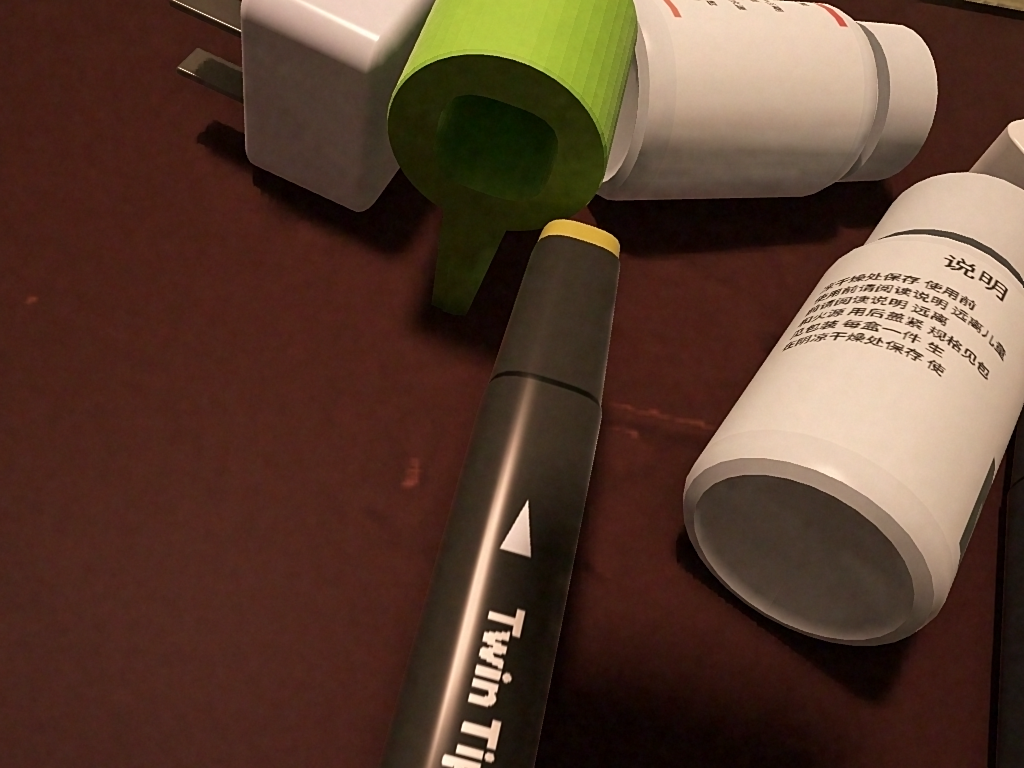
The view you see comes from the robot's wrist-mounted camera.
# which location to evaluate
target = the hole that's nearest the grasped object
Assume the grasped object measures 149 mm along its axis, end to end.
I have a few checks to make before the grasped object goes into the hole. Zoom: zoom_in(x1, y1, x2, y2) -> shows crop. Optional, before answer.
zoom_in(290, 0, 880, 590)
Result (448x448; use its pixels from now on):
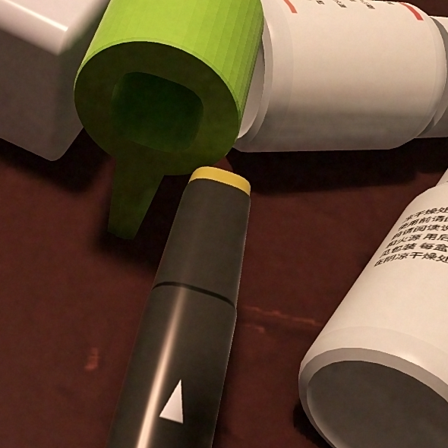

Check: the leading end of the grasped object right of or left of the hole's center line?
Right

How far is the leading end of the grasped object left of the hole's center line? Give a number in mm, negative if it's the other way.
-14.2

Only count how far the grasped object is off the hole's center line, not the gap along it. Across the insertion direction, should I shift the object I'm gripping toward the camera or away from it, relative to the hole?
I should shift it toward the camera.

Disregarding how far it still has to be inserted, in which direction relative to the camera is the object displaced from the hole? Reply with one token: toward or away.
away

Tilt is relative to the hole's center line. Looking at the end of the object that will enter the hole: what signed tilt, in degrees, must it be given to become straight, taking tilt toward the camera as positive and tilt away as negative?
-6°

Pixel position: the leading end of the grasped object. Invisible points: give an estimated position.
(218, 186)

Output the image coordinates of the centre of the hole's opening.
(155, 114)

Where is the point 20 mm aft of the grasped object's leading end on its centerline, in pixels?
(196, 280)

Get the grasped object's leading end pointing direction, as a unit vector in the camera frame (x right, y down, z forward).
[0.22, -0.85, 0.47]

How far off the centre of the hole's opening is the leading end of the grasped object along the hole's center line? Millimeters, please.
2.9 mm

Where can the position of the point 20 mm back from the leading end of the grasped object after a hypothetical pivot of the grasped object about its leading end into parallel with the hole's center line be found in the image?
(197, 273)

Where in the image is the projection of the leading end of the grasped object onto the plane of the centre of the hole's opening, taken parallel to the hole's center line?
(221, 174)
